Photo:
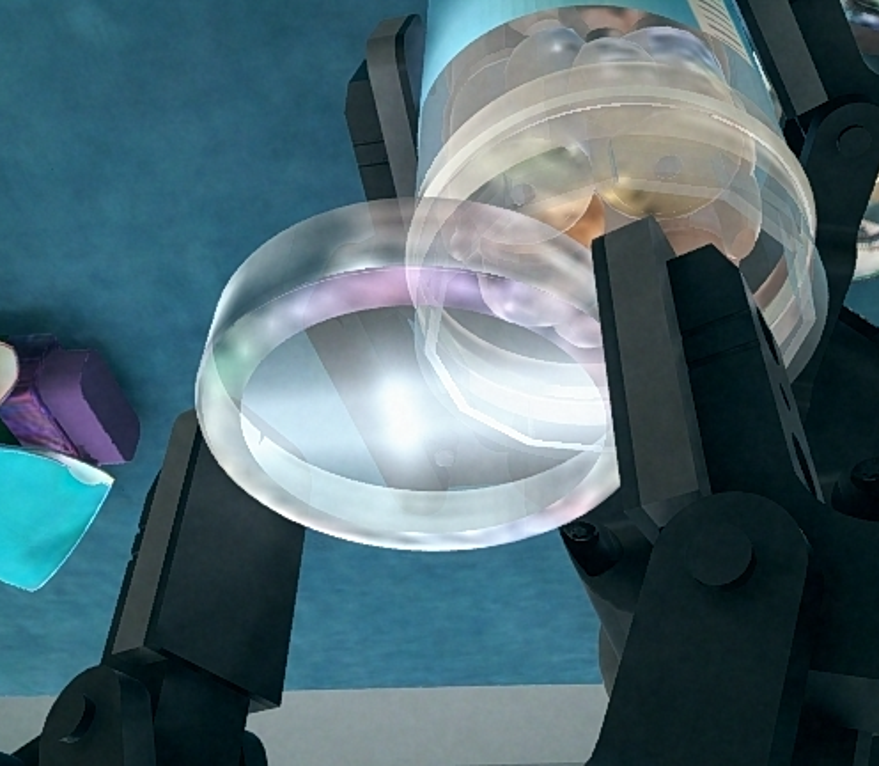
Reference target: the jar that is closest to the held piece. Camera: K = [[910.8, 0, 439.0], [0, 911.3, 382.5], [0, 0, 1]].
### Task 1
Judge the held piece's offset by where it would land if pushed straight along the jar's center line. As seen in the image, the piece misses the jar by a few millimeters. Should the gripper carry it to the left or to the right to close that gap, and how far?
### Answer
To the right, 24.9 mm
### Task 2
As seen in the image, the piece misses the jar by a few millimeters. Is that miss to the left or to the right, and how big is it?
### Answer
To the left, 24.9 mm
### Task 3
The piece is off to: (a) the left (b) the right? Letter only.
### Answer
a
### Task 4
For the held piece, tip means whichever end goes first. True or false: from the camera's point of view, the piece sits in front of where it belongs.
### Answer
False
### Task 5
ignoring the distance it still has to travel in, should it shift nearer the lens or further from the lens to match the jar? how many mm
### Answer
nearer the lens, 2.0 mm
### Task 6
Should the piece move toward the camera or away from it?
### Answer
toward
